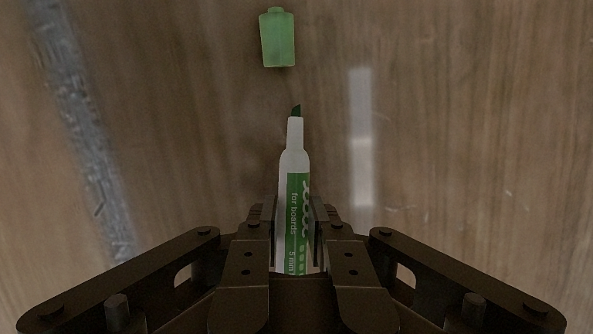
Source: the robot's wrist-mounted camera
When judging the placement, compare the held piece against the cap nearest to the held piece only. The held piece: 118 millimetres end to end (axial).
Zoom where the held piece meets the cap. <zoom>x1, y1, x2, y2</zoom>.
<zoom>230, 40, 380, 190</zoom>
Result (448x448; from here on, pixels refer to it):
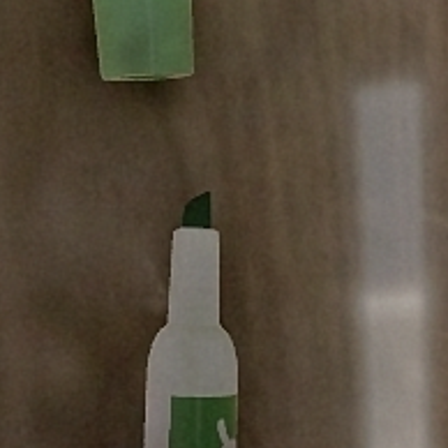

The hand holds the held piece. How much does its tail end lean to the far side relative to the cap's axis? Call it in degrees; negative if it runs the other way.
-10

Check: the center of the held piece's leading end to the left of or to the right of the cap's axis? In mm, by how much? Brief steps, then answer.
Leading end at (202, 191), cap at (147, 77)
Gap along the axis ≈ 19.5 mm
Pushed straight in, it lands at (196, 73)
Its miss has a component of 48.9 px right
Scale that way ≈ 5.91 px/mm
Offset = 48.9 / 5.91 = 8.3 mm
Final answer: right, 8.3 mm

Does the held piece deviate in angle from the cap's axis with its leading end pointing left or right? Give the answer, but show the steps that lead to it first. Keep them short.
Leading end at (202, 191)
30 mm back along its center line: (197, 363)
If it were straight, that would be at (210, 358)
The difference has a component of 13.9 px left
At about 5.53 px/mm, that's 13.9 / 5.53 = 2.5 mm
Its tail end leans asin(2.5 / 30) = 5° that way, so its leading end points right
Final answer: right

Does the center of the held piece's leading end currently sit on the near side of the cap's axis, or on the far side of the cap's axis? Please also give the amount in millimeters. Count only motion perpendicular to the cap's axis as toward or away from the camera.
Unclear from this view: somewhere between 19.0 mm to the near side and 5.0 mm to the far side. I'd look again from closer, or from another side.

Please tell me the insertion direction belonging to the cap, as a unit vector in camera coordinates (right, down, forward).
[-0.05, -0.96, -0.28]

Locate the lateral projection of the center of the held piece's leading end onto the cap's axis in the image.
(154, 193)

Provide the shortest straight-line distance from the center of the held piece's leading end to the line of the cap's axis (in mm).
8.6 mm
